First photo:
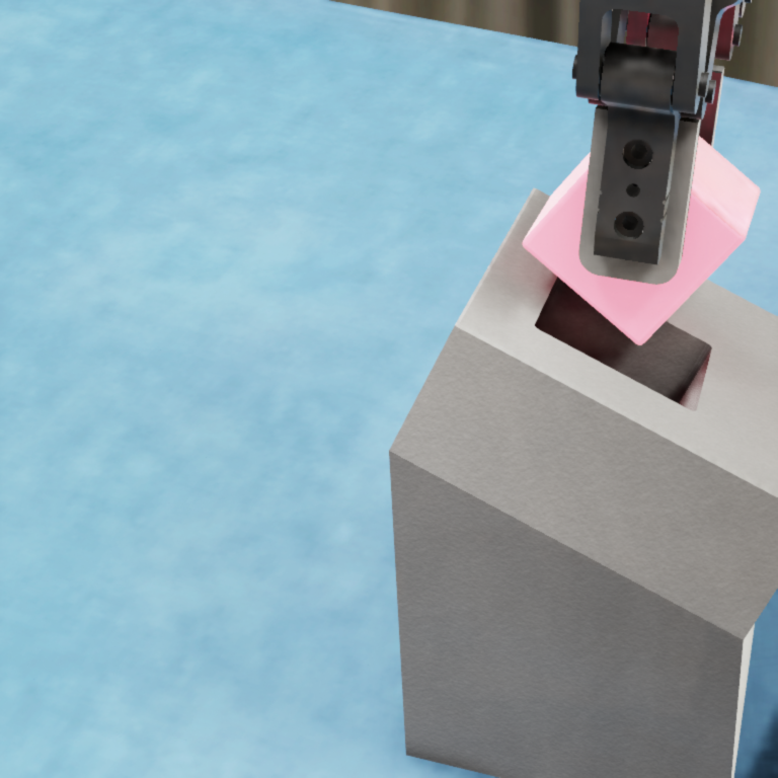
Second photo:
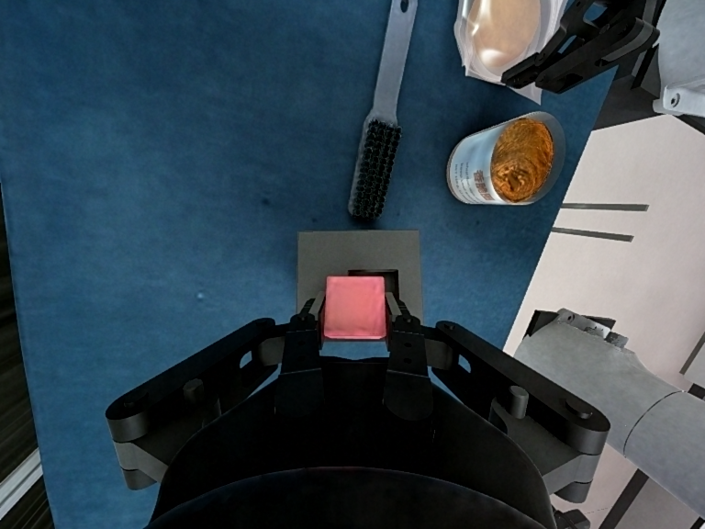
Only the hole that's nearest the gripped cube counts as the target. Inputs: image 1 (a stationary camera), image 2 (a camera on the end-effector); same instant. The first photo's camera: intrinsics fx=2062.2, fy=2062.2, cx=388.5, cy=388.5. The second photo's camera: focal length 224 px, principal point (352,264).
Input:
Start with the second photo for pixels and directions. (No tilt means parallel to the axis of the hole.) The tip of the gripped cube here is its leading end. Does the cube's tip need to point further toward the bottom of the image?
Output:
No
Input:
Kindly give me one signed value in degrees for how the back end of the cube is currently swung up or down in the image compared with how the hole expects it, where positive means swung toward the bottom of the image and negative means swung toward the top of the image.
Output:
-13°
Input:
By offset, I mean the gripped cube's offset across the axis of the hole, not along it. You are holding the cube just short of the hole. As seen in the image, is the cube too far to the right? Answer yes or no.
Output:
No
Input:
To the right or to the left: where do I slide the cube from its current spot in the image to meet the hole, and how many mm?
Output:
To the right, 14.1 mm
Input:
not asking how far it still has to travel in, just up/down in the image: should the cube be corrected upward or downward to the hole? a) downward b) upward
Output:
b
